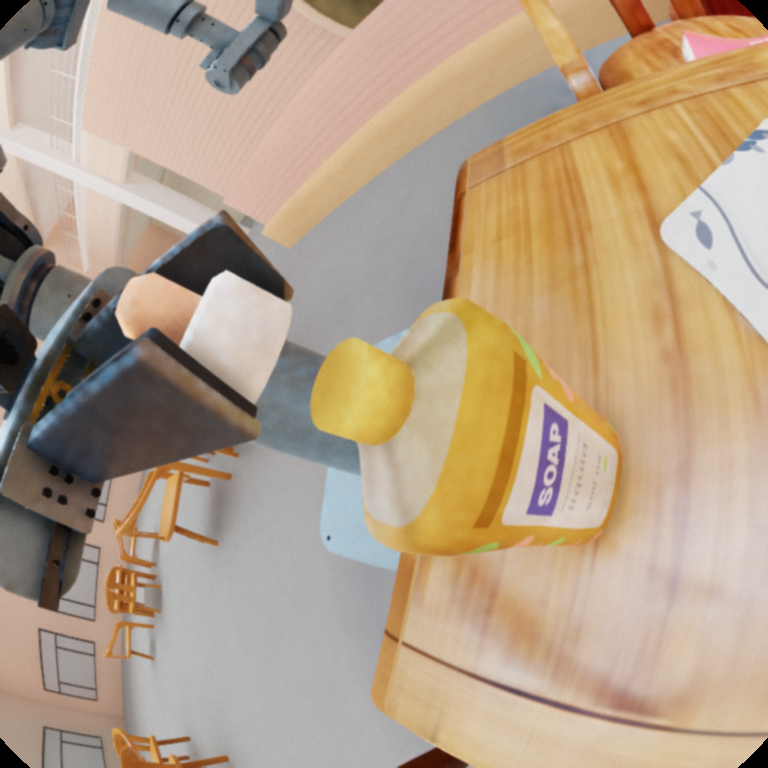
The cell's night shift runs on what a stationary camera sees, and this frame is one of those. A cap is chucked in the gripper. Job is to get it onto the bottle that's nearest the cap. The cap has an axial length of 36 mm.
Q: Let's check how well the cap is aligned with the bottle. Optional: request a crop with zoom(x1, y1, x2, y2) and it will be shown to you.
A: zoom(50, 140, 460, 550)
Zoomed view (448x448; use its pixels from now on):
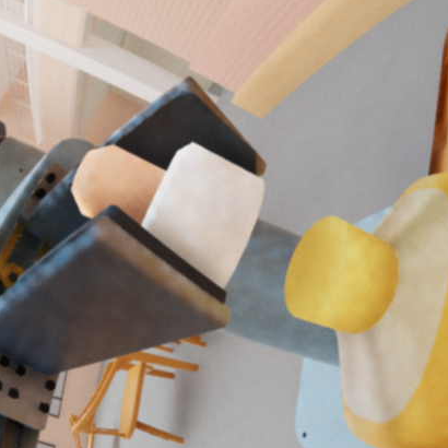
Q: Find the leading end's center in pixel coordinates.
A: (229, 241)
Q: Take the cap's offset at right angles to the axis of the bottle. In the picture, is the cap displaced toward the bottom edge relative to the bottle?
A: Yes
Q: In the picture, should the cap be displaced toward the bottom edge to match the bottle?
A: No
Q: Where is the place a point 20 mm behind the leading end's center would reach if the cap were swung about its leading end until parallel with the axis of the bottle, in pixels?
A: (145, 207)
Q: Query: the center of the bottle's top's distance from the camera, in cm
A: 9.1 cm
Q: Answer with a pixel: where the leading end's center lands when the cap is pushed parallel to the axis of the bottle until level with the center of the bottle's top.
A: (300, 270)
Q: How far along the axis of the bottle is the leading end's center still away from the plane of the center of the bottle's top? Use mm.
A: 19 mm
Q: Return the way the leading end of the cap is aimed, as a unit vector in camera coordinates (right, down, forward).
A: [0.76, 0.38, 0.52]
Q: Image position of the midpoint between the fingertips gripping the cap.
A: (199, 189)
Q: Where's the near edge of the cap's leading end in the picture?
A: (244, 249)
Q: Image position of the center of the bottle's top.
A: (313, 265)
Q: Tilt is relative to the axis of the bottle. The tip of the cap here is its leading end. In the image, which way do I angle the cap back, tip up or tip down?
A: Tip up
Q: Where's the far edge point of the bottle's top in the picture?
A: (291, 257)
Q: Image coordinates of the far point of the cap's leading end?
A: (218, 236)
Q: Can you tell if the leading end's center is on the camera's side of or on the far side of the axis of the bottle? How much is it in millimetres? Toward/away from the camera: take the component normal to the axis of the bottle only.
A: 5 mm to the far side
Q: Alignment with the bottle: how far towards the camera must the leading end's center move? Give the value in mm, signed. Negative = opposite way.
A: +5
